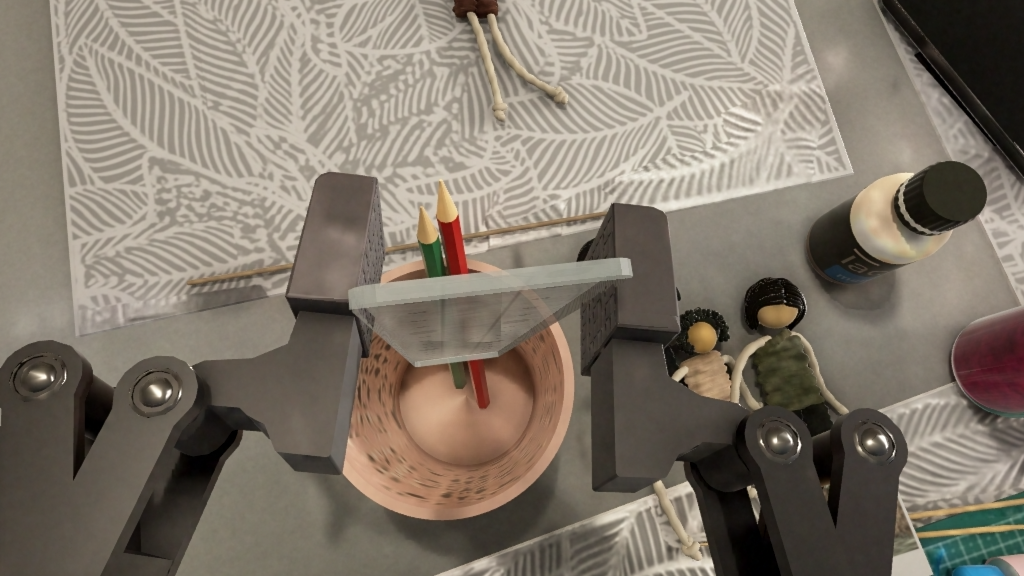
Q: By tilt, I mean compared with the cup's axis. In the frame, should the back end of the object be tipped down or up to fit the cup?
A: up
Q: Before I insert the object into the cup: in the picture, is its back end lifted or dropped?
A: Dropped
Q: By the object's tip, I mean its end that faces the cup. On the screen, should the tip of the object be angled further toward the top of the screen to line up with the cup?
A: No
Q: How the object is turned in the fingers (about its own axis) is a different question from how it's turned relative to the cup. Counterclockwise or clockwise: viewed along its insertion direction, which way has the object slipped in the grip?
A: It has slipped counterclockwise in the grip.
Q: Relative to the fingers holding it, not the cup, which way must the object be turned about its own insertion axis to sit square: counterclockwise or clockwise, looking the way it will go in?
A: Clockwise
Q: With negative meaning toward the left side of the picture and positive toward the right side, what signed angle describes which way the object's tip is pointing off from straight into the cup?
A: -6°
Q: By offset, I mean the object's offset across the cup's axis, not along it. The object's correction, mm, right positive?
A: -4 mm
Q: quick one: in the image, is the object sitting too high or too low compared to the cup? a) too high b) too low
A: a
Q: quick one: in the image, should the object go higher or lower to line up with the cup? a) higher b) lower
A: b
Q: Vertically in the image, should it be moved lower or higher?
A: Lower
